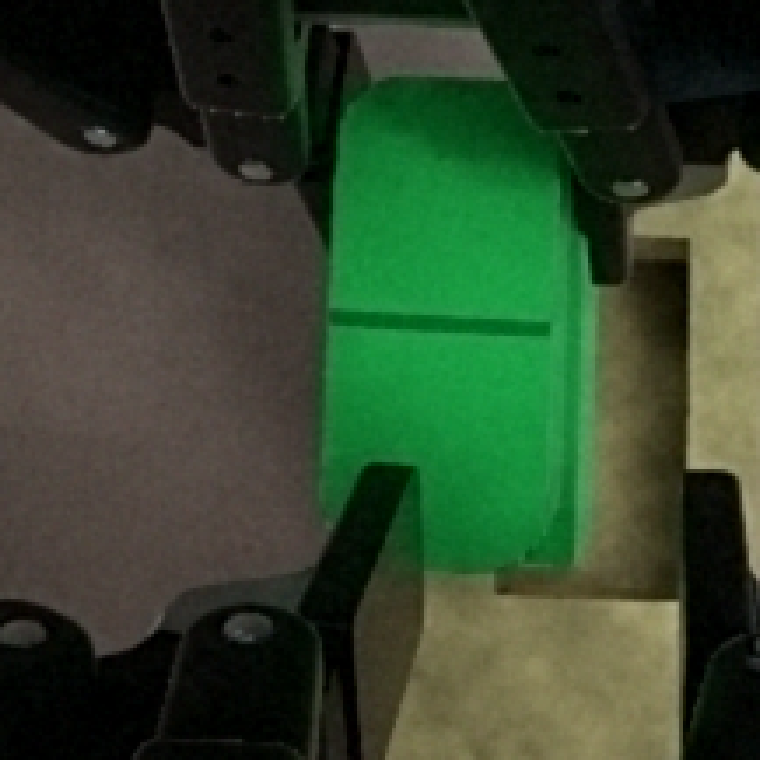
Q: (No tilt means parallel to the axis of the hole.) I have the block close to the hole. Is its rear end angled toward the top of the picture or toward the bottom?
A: Bottom

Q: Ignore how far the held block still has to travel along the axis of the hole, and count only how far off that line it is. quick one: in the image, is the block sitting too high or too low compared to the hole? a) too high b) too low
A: a

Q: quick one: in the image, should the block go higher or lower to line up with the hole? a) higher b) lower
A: b

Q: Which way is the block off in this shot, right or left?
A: It's off to the left.

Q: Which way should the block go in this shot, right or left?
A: It should go right.

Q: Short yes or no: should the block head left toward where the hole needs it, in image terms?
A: No
